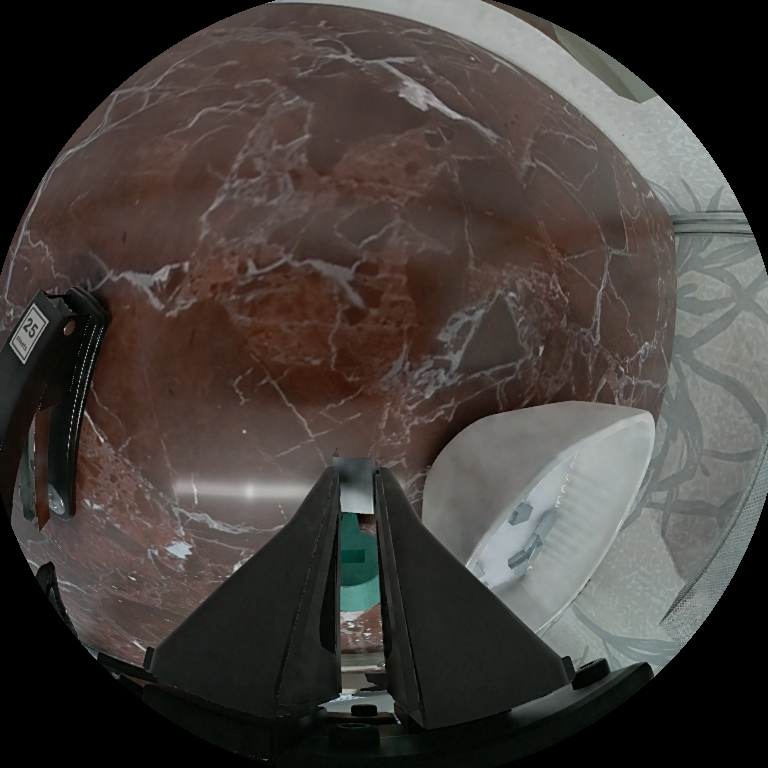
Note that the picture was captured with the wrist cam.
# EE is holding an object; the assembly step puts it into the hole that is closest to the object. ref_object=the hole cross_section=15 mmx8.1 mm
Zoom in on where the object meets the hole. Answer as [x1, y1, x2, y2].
[260, 420, 450, 610]
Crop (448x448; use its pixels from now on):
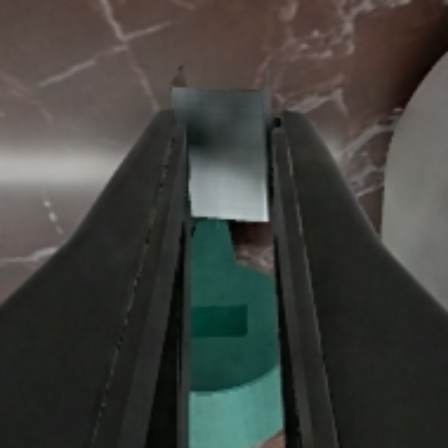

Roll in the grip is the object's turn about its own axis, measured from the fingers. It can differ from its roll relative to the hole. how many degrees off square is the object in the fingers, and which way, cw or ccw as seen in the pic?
10° cw

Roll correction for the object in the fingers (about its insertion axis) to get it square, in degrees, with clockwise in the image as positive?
-10°

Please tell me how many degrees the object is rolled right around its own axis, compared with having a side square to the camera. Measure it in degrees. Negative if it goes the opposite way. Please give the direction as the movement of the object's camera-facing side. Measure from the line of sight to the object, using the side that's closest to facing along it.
-14

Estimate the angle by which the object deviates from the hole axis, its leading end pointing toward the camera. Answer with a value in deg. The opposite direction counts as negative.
0

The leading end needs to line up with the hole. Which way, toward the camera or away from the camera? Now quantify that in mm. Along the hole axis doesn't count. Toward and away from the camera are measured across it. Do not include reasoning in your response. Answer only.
away, 5 mm

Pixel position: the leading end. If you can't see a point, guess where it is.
(231, 206)

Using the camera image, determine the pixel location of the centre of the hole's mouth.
(207, 321)

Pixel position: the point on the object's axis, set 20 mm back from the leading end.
(222, 97)

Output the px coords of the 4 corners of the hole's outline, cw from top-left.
(170, 306), (246, 304), (247, 336), (167, 337)

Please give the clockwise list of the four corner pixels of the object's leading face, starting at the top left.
(195, 190), (275, 196), (270, 221), (186, 215)

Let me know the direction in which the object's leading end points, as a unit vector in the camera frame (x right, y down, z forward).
[0.02, 0.96, 0.26]

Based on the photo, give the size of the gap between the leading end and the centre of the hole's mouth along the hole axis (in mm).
34 mm

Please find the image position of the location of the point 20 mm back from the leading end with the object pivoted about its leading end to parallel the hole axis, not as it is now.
(220, 97)

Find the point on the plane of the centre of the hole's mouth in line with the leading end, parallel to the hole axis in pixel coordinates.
(247, 338)
